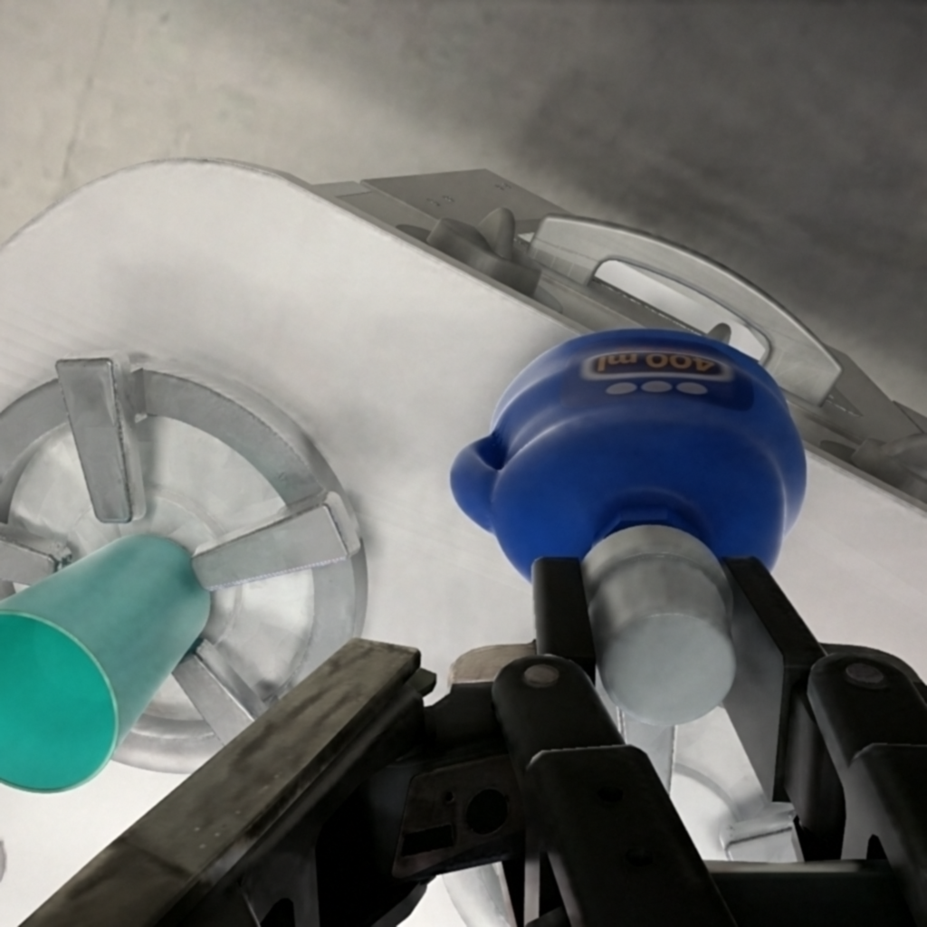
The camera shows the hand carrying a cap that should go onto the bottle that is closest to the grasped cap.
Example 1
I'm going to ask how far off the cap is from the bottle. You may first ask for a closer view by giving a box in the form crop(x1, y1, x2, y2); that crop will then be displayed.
crop(550, 480, 780, 710)
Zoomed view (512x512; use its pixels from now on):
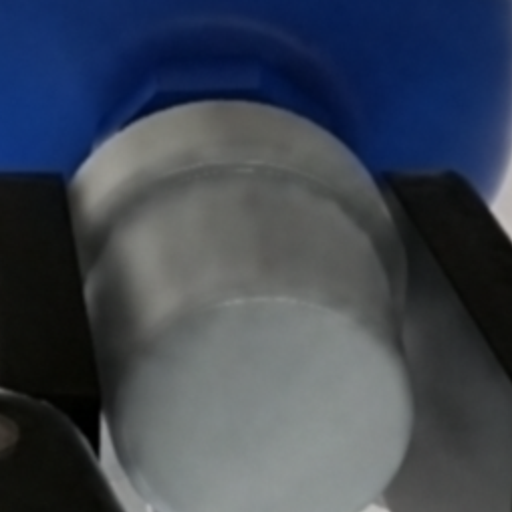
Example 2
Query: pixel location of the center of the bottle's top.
(214, 203)
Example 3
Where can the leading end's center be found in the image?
(216, 256)
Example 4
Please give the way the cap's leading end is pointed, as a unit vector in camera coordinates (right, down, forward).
[0.05, -0.33, 0.94]
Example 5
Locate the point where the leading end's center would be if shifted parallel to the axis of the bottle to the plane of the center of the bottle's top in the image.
(217, 202)
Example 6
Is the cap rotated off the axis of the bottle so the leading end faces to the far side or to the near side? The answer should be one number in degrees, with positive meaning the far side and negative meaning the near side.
-3
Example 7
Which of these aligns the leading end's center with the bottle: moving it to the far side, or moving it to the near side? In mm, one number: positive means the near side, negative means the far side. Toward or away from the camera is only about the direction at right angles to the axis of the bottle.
-0.1
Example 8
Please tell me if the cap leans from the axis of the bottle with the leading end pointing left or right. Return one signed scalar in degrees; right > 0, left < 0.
-7
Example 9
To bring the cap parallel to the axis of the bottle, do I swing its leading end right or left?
right
